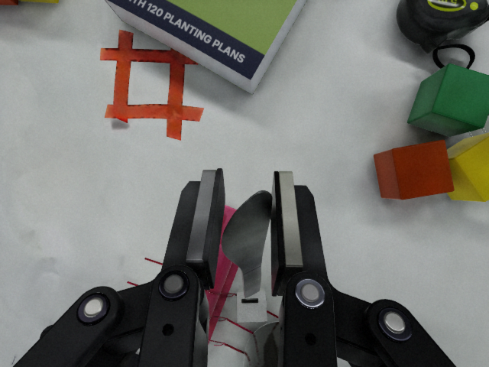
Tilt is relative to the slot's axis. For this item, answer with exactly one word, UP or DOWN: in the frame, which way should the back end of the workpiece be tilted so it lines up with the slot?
DOWN

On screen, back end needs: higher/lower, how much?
Lower, 2°

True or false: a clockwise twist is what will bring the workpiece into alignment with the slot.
True

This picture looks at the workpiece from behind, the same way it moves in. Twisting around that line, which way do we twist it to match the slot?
Clockwise.

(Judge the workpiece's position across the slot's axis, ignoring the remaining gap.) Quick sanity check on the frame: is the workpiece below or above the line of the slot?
Above

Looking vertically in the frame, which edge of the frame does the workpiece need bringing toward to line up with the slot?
The bottom edge

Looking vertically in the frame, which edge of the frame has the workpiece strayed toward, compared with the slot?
The top edge

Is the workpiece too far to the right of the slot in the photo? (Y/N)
Y

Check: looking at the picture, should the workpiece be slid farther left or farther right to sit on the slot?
Farther left

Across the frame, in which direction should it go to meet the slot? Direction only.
left
